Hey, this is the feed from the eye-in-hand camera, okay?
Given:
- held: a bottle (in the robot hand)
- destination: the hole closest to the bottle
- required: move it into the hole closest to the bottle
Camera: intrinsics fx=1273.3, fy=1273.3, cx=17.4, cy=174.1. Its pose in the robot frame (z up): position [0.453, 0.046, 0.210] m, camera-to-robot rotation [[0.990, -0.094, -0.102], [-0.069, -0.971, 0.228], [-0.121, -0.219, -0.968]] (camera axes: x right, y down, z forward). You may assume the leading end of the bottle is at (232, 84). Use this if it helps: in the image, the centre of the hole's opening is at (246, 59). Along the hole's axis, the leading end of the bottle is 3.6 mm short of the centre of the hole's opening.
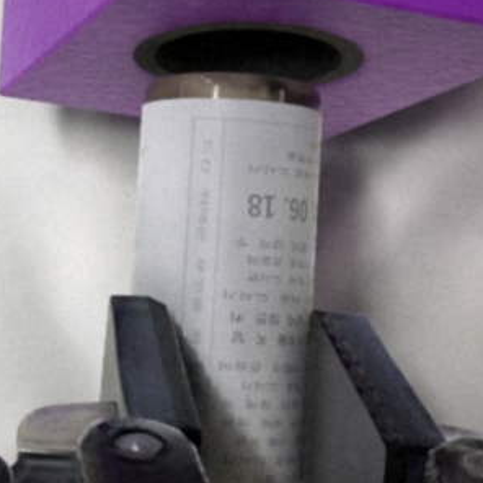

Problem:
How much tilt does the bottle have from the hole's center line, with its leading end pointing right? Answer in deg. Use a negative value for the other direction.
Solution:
1
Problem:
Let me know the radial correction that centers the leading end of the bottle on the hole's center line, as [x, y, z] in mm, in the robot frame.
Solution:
[1.7, -0.2, 0.0]
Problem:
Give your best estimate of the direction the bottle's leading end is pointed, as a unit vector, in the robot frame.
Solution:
[0.15, 0.98, 0.13]
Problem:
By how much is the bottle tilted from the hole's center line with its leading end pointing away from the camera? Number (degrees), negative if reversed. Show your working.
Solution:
If it were straight, the bottle would be seen about 73° from end-on
It's seen about 81° from end-on
Its tail end leans 81 - 73 = 8° away from the camera, so its leading end points towards the camera
Final answer: -8
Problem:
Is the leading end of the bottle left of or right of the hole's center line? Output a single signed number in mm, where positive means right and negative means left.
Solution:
-1.8
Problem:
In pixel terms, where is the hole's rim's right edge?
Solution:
(341, 60)
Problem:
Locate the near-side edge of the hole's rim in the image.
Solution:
(248, 28)
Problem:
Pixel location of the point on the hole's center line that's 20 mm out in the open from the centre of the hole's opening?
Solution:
(242, 203)
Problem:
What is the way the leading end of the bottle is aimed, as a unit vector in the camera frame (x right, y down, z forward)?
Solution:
[0.07, -0.99, 0.08]
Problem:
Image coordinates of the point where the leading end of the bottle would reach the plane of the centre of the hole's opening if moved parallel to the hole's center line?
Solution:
(233, 58)
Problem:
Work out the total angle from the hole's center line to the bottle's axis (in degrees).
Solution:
8
